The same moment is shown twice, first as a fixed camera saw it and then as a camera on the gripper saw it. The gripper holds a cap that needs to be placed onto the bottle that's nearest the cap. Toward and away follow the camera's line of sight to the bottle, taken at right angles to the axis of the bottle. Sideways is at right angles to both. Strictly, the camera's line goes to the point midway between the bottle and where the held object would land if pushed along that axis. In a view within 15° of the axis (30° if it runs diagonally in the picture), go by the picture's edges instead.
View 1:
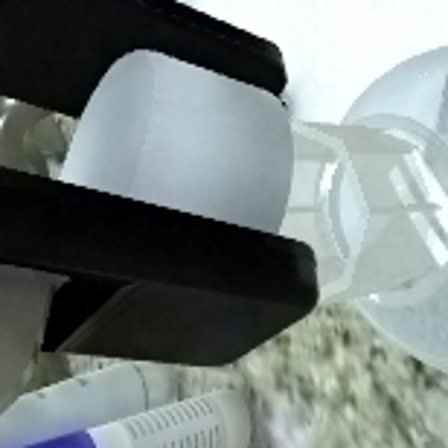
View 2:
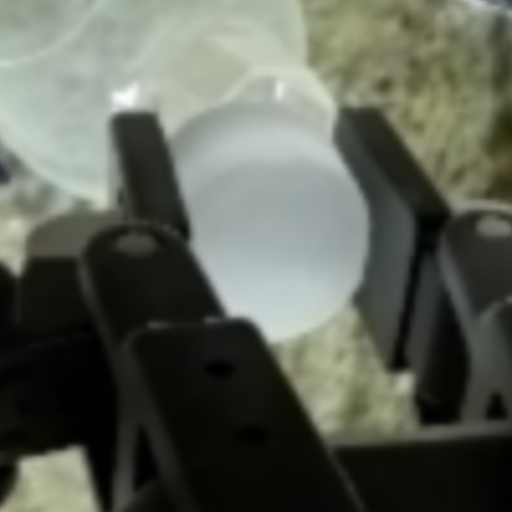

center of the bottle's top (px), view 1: (296, 212)
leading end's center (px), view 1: (230, 193)
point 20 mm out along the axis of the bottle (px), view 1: (159, 218)
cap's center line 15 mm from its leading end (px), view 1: (124, 165)
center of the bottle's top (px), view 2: (270, 138)
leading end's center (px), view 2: (244, 192)
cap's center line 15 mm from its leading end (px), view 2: (265, 243)
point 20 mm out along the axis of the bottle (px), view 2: (342, 192)
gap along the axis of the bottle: 4 mm
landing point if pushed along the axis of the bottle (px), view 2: (231, 181)
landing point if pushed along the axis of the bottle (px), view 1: (255, 193)

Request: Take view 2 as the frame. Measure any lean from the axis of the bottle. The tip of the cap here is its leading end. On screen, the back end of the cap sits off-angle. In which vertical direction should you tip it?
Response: Up

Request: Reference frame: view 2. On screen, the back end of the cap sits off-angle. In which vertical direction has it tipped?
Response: Down

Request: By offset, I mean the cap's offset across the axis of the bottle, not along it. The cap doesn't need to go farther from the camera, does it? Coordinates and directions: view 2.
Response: Yes, it does.

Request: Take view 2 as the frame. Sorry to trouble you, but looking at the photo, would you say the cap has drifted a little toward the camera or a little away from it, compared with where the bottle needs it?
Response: toward

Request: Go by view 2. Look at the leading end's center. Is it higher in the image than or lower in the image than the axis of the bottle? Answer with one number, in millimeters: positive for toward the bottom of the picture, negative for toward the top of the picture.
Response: +8

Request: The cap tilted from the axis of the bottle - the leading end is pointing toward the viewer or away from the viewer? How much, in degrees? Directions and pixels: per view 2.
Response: away, 11.6°

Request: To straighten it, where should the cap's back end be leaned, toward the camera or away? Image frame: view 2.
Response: It should be leaned away from the camera.

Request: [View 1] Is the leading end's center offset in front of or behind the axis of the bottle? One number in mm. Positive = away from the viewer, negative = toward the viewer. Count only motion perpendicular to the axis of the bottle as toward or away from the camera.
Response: +8

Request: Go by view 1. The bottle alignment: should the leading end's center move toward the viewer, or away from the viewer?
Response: toward

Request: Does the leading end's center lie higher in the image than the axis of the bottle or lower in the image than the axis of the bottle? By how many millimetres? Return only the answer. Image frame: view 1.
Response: higher, 3 mm
